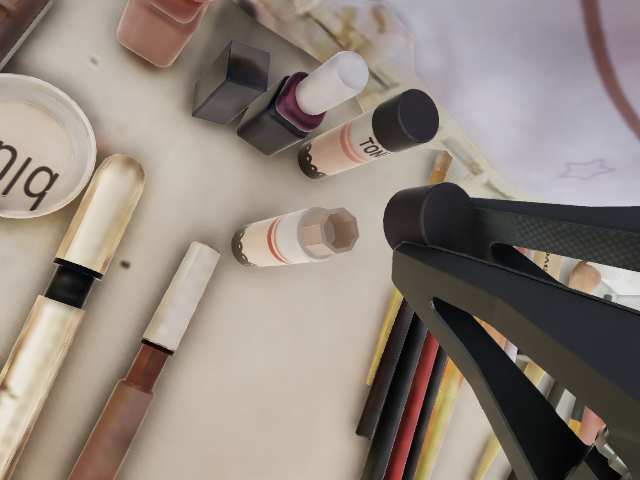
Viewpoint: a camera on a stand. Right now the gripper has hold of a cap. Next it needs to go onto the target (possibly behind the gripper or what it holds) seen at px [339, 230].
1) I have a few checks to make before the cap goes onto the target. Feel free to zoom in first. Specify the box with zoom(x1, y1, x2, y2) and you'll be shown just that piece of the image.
zoom(270, 120, 510, 360)
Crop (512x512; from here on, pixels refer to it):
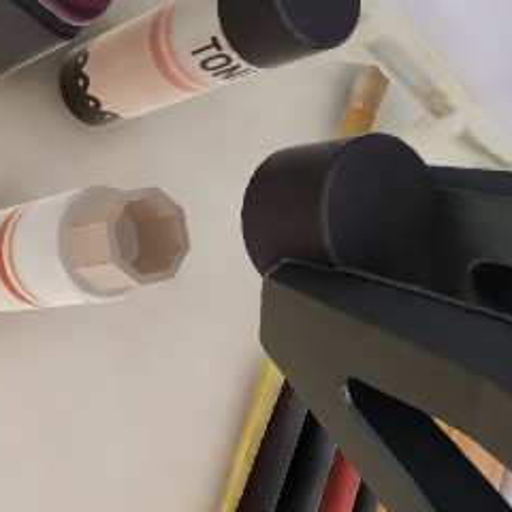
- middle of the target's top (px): (149, 235)
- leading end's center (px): (298, 221)
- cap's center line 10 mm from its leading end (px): (351, 217)
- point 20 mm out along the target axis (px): (229, 221)
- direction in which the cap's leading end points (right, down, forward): [-0.50, 0.02, 0.87]
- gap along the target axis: 28 mm
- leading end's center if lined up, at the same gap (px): (265, 215)
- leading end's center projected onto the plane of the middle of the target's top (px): (179, 240)
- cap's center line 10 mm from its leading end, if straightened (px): (351, 212)
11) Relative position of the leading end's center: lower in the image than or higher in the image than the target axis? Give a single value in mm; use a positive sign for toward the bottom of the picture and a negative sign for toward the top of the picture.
2
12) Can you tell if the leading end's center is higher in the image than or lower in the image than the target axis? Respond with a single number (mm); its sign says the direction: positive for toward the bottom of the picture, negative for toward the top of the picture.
2
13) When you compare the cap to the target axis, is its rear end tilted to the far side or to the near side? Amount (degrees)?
near side, 1°
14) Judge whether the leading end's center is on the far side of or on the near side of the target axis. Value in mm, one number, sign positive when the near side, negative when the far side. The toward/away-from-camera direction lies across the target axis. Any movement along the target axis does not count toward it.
-5
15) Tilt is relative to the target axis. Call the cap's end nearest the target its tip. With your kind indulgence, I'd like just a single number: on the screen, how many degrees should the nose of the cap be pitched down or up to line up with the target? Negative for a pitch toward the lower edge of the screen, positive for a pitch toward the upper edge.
-3°
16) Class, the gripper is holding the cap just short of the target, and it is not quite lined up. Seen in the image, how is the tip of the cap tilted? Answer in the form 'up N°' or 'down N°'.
up 3°
